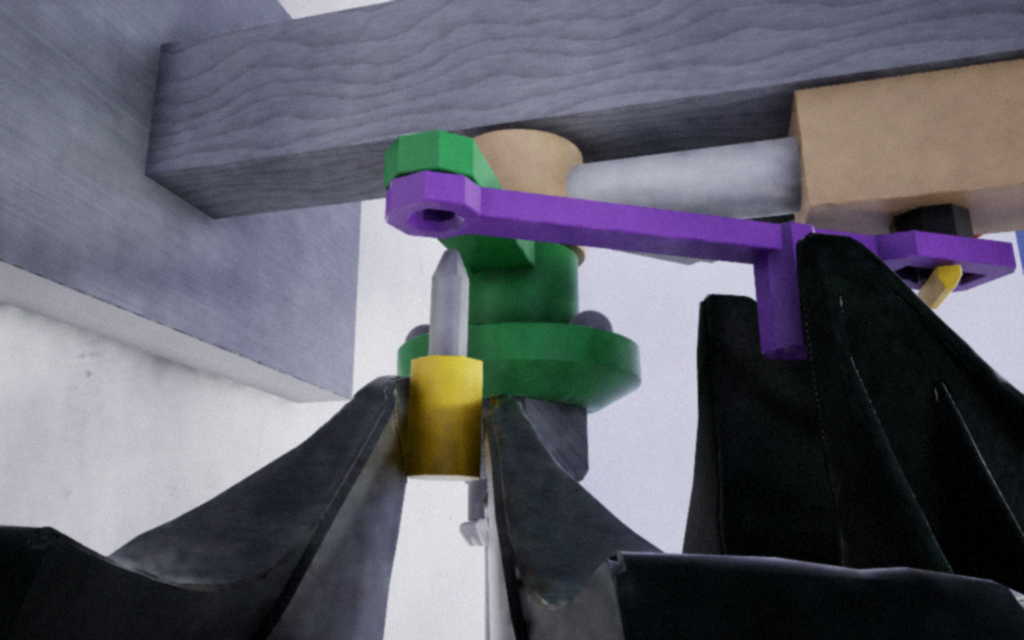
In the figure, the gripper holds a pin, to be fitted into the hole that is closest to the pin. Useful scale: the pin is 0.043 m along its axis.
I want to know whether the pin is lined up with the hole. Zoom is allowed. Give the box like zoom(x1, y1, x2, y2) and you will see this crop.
zoom(340, 160, 560, 380)
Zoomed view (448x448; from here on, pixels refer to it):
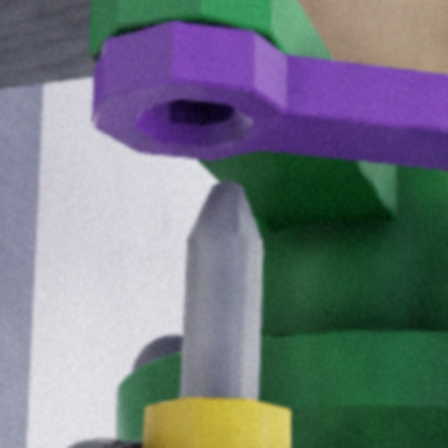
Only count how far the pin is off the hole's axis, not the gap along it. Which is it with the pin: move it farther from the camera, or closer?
Move it closer to the camera, 2.0 mm.
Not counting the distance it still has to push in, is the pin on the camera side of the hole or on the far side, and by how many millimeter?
On the far side, 2.0 mm.
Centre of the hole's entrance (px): (193, 122)
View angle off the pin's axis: 70 deg
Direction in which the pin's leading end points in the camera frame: [0.01, -0.96, 0.27]
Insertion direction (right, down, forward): [0.00, -0.96, 0.26]
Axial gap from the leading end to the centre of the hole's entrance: 5.4 mm
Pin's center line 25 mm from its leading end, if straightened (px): (223, 445)
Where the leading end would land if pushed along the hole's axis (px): (228, 132)
